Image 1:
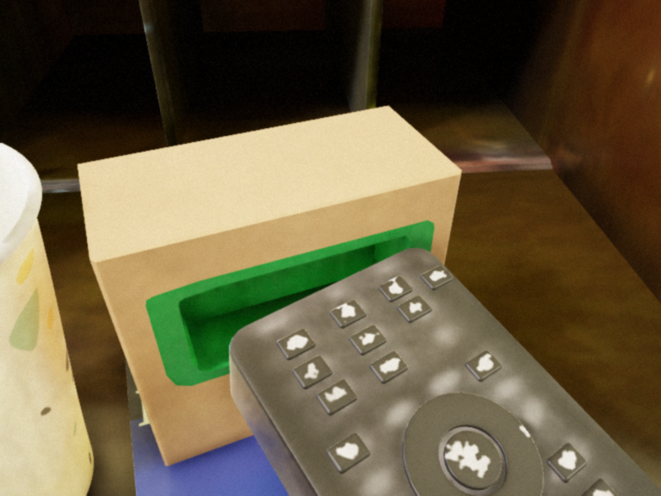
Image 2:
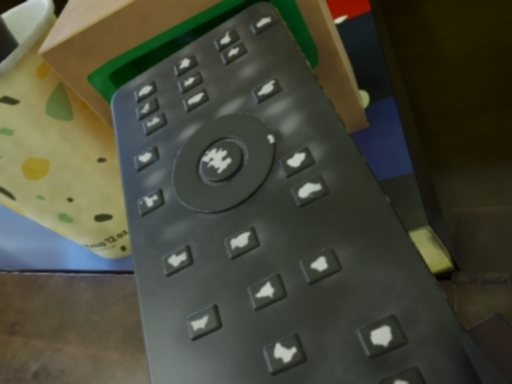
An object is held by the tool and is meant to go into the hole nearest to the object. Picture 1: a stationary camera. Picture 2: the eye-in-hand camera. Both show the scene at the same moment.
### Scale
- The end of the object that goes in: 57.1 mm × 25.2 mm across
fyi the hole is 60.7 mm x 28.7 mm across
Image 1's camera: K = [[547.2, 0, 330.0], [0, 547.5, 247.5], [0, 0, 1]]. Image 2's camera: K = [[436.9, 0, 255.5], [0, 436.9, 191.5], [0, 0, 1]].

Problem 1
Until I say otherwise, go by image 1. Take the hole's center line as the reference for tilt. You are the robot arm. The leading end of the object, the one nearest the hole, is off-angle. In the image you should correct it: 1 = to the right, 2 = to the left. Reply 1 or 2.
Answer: 1

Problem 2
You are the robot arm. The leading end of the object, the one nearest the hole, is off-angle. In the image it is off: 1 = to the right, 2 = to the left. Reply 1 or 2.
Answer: 2

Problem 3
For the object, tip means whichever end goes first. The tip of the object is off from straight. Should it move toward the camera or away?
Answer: away

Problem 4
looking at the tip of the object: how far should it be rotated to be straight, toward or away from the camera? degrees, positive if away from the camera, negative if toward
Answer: +14.6°

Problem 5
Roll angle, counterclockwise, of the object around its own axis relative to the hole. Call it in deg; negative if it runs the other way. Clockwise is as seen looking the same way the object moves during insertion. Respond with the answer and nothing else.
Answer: -1.3

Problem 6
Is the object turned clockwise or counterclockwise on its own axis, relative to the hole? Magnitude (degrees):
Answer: clockwise, 1.3°

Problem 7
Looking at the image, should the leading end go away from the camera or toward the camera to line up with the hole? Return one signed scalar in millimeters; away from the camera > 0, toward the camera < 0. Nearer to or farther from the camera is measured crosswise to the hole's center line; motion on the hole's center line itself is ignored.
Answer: +2.3

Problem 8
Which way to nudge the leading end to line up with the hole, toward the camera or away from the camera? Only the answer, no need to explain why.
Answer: away
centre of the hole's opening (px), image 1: (303,305)
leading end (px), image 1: (324,310)
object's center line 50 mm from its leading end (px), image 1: (461,489)
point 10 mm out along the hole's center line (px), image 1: (318,332)
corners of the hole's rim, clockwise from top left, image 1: (176,297), (411,233), (401,310), (195,376)
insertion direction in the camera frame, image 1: [-0.39, -0.59, 0.71]
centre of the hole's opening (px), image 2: (203,70)
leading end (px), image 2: (203,70)
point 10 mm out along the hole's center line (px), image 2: (200,88)
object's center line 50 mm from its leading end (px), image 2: (245,190)
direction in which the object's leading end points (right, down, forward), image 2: [-0.28, -0.77, 0.58]
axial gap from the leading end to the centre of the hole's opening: 7.0 mm
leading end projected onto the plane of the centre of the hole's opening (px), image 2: (205,59)
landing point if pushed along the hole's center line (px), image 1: (314,292)

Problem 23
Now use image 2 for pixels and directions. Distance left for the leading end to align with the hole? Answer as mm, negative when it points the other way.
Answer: +0.3

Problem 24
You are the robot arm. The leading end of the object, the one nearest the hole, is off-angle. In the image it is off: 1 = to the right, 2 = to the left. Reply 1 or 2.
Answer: 2

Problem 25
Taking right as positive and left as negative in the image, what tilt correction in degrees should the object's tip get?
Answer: 16.3°
